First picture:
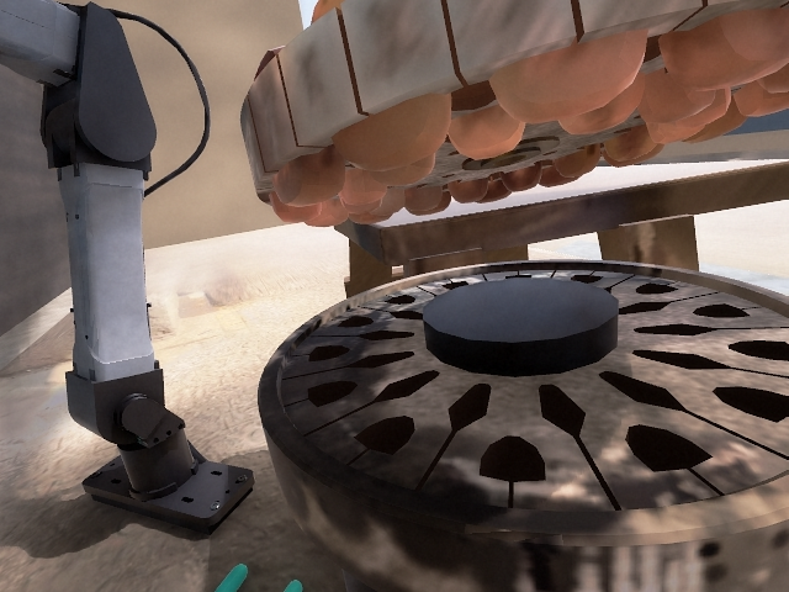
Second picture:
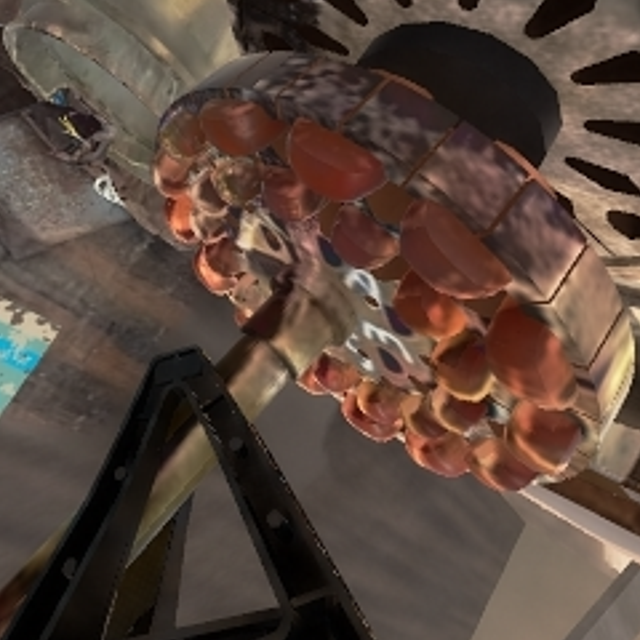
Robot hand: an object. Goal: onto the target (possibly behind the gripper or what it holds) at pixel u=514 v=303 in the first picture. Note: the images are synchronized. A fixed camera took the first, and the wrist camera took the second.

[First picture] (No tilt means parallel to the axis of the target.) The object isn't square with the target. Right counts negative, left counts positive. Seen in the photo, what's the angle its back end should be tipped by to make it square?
-7°
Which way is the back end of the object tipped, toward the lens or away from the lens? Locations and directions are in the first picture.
Away from the lens
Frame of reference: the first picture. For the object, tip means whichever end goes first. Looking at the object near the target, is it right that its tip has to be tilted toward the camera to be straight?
No
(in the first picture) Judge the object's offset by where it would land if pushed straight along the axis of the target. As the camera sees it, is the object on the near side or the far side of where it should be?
the near side
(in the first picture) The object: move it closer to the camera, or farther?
Farther
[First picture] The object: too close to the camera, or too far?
Too close
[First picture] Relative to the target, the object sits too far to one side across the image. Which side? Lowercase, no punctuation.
right
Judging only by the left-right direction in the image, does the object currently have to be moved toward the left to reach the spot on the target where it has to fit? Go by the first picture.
Yes
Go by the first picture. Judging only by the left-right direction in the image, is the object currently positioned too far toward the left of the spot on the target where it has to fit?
No
